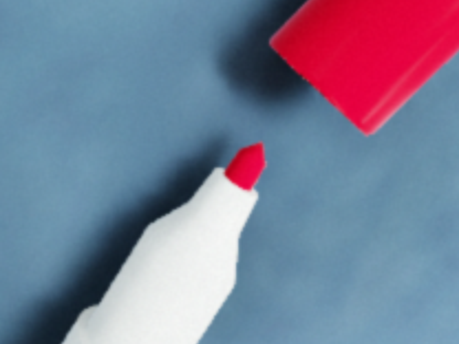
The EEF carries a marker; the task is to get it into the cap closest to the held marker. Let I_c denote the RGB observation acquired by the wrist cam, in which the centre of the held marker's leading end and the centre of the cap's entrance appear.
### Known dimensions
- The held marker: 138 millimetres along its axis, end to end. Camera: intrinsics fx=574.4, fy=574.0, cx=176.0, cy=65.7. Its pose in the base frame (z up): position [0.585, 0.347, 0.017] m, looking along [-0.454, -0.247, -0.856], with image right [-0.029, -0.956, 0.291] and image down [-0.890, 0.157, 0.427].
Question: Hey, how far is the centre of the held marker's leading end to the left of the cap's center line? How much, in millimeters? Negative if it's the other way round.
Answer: +0.2
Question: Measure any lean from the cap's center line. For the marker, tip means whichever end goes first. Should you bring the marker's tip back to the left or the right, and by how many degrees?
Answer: The right, 12°
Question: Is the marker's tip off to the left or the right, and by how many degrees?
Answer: The left, 12°
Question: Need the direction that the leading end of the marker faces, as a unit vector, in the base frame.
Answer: [0.78, -0.61, -0.14]
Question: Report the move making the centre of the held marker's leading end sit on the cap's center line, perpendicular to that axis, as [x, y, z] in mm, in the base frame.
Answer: [1.8, 1.7, 3.0]
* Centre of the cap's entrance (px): (316, 89)
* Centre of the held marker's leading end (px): (262, 141)
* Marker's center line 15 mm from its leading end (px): (204, 233)
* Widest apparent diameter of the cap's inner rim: 117 px
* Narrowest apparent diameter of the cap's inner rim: 1 px
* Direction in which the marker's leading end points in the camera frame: [0.52, -0.85, -0.09]
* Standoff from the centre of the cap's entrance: 10.0 mm
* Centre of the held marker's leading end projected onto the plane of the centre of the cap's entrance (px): (315, 88)
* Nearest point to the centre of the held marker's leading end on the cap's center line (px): (260, 145)
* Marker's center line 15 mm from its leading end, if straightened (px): (186, 218)
